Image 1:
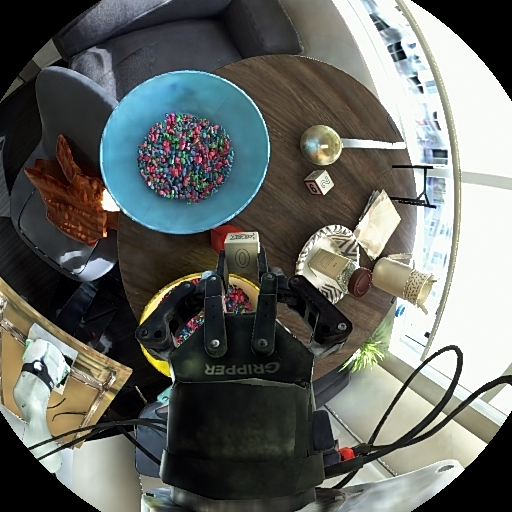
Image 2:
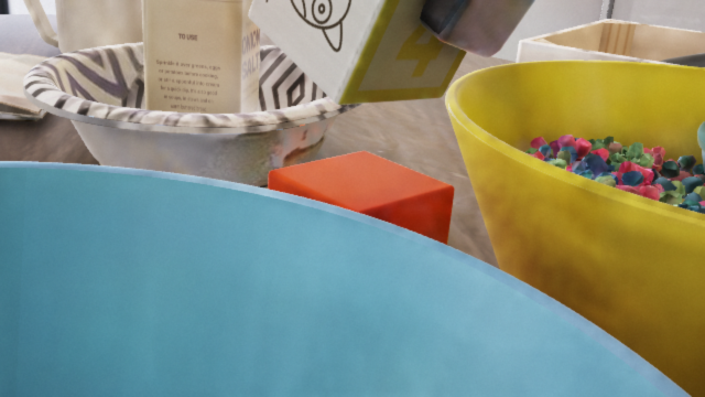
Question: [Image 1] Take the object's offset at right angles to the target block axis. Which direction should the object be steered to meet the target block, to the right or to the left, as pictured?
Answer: It should be steered to the left.
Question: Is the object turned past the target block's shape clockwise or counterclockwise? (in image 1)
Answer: counterclockwise
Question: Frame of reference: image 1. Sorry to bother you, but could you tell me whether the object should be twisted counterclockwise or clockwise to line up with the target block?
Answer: Clockwise
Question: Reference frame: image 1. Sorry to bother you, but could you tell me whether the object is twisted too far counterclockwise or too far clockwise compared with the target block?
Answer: Counterclockwise
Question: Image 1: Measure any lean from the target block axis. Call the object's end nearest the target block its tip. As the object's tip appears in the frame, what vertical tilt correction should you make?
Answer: Tip tilted down
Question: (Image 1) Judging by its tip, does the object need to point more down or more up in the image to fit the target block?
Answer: down
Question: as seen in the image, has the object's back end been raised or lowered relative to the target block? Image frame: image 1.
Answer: it's been lowered.
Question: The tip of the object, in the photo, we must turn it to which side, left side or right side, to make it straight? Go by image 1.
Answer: left
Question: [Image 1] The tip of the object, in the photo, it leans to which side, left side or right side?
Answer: right
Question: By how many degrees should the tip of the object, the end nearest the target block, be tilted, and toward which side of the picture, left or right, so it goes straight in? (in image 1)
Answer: 21.8° to the left
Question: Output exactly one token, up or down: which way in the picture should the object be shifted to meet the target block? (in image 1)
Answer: down
